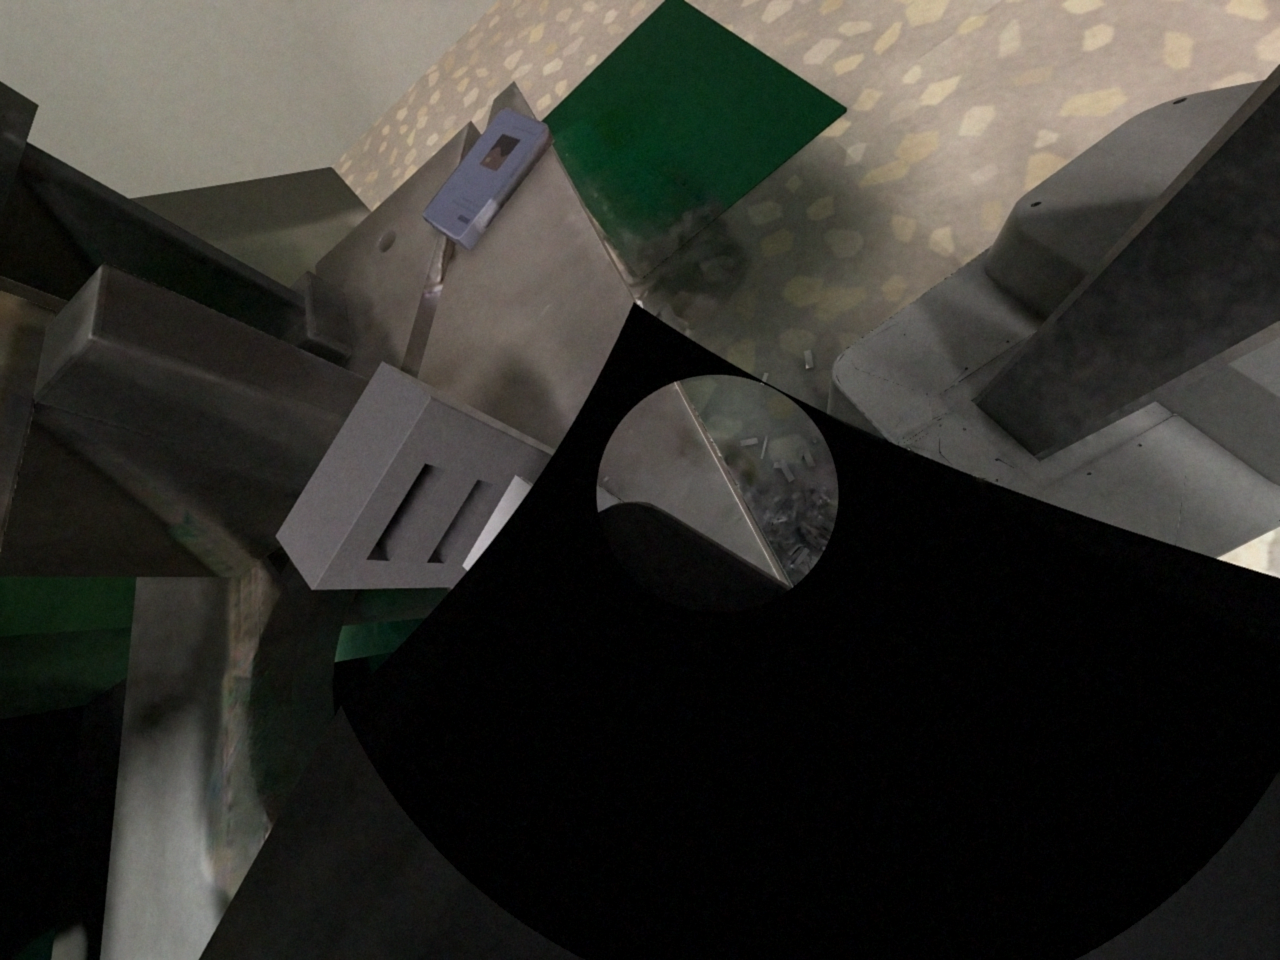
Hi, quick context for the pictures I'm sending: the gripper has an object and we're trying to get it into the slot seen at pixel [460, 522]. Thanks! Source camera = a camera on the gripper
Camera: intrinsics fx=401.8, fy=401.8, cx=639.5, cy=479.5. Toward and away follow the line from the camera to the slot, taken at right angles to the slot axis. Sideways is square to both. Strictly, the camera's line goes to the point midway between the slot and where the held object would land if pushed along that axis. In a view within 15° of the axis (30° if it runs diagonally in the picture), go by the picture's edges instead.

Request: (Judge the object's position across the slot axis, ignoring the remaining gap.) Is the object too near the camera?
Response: Yes
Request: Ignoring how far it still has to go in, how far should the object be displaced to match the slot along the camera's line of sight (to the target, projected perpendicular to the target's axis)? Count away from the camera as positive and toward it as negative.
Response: +27.8 mm
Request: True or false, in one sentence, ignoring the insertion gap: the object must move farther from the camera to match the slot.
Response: True, it must move farther from the camera.
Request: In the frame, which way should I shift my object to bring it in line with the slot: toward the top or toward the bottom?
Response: bottom
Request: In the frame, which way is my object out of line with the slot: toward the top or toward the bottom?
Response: top
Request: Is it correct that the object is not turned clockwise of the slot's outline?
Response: Yes
